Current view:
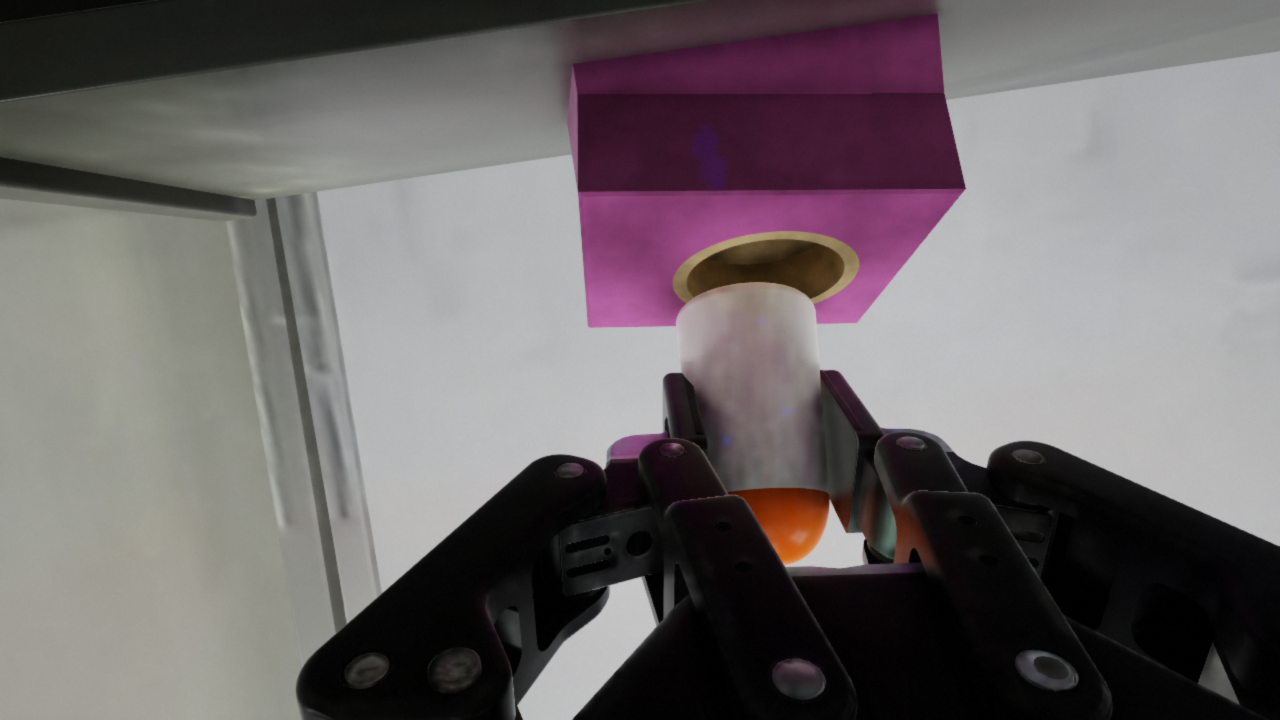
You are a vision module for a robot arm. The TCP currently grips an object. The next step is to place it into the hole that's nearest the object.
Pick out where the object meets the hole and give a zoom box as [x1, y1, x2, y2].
[470, 170, 930, 630]
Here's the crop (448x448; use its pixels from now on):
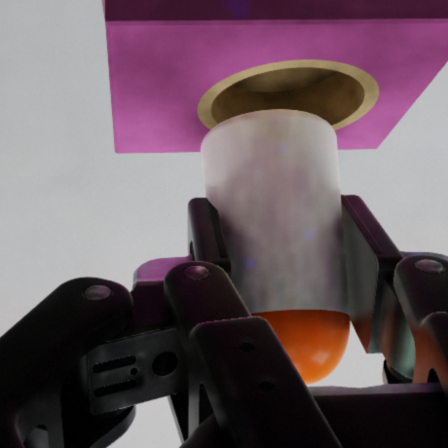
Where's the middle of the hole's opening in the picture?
(286, 105)
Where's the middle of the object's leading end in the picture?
(266, 135)
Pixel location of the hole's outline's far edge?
(288, 136)
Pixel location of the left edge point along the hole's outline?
(211, 114)
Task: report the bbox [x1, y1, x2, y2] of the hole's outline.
[211, 67, 364, 137]
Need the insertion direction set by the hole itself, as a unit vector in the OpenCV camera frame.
[-0.03, -0.94, 0.35]
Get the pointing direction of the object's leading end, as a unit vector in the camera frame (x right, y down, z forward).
[-0.03, -0.93, 0.36]
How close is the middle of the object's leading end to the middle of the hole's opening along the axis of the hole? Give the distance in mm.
3.8 mm
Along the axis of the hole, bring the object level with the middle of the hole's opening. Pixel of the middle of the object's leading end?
(265, 121)
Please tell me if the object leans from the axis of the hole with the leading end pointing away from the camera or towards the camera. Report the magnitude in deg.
Away, 0.6°
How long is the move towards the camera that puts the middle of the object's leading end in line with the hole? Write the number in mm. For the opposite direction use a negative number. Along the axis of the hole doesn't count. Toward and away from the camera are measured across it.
7.7
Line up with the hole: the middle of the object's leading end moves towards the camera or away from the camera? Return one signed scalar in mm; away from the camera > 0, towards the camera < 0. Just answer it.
-7.7
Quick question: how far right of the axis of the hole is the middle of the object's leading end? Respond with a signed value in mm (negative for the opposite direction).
-5.5
